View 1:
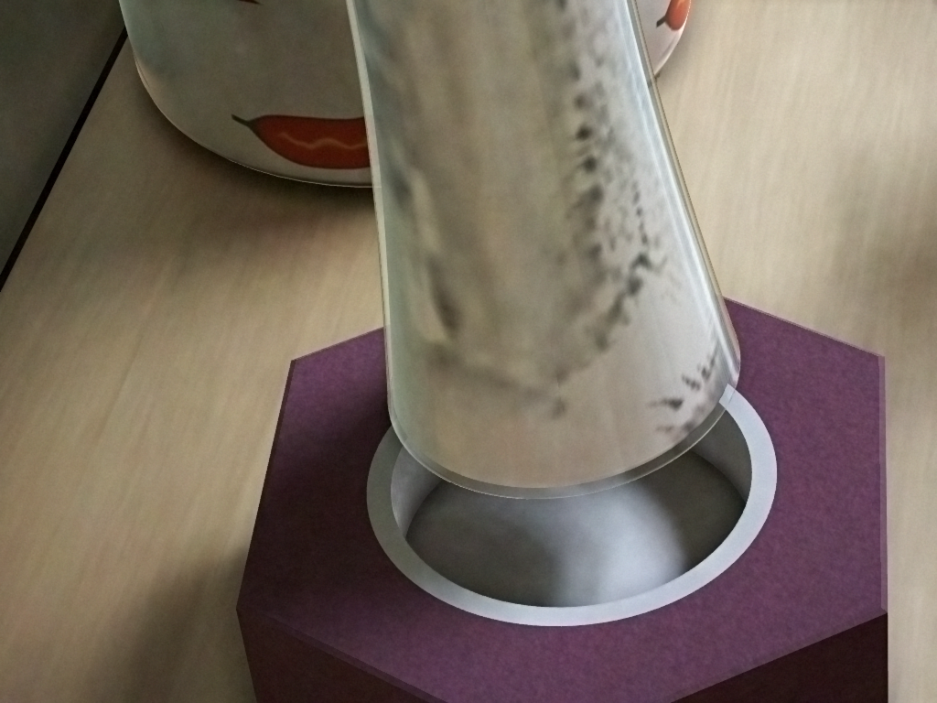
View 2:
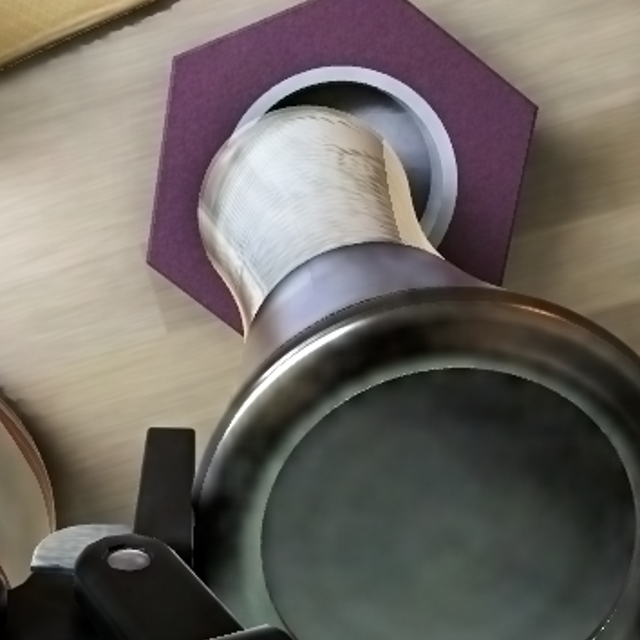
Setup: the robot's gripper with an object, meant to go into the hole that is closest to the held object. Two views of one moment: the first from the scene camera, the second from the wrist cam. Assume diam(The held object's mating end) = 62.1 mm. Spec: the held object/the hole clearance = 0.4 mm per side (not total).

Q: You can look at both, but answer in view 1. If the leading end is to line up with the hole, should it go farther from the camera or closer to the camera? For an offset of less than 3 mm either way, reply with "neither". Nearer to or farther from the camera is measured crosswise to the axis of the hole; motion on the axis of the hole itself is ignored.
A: Closer
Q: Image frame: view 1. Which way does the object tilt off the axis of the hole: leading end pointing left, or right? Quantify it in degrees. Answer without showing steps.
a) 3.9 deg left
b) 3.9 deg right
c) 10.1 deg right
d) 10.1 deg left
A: b
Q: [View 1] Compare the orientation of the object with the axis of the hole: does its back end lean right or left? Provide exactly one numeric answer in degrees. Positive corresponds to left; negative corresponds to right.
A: 3.9
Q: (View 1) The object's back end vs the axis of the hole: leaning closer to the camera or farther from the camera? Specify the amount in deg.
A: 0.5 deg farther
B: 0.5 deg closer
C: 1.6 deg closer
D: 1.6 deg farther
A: D
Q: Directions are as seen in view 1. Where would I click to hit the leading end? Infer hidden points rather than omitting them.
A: (563, 380)
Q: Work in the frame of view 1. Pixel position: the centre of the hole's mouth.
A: (570, 476)
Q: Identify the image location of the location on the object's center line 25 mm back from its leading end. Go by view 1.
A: (542, 269)
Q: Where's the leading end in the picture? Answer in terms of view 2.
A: (303, 211)
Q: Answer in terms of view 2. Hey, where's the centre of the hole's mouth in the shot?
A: (338, 186)
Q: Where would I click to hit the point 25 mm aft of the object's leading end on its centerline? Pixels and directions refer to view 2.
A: (312, 231)
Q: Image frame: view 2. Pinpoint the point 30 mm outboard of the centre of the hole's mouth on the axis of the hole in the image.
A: (351, 200)
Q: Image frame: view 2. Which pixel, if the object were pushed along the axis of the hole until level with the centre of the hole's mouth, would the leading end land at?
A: (300, 206)
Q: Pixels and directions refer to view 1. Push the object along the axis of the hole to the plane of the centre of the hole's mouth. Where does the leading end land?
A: (568, 426)
